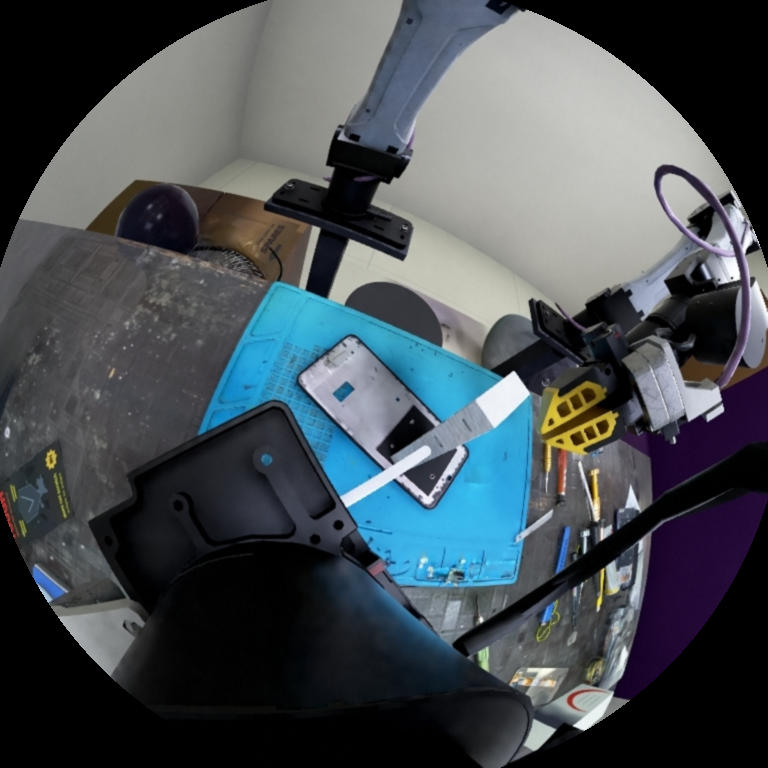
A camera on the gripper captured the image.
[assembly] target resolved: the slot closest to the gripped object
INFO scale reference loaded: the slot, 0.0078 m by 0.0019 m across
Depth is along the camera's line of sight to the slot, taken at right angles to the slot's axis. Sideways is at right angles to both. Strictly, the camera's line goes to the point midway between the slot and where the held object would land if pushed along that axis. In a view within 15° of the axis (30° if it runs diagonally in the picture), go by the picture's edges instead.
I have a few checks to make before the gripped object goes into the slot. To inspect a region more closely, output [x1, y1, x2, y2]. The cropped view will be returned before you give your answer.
[370, 390, 470, 490]
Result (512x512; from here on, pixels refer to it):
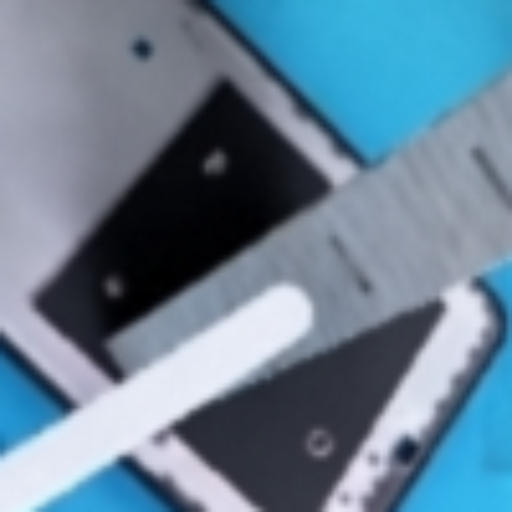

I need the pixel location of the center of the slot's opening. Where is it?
(350, 264)

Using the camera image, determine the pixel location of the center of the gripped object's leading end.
(306, 298)

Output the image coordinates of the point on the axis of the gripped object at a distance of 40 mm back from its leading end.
(18, 482)

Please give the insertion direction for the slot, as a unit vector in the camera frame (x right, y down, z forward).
[0.78, -0.39, 0.49]

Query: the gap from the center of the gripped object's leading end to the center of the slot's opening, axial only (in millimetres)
5.6 mm

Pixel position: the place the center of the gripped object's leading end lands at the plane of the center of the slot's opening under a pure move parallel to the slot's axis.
(339, 274)

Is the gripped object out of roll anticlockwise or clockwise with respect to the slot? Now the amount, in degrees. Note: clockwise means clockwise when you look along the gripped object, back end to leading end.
Hard to tell from this view: somewhere between 26.0 degrees clockwise and 11.0 degrees anticlockwise. I'd look again from closer, or from another side.

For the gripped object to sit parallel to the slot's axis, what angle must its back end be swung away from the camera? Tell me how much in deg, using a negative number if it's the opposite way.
-9.6

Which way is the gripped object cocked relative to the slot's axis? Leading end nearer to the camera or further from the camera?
Nearer
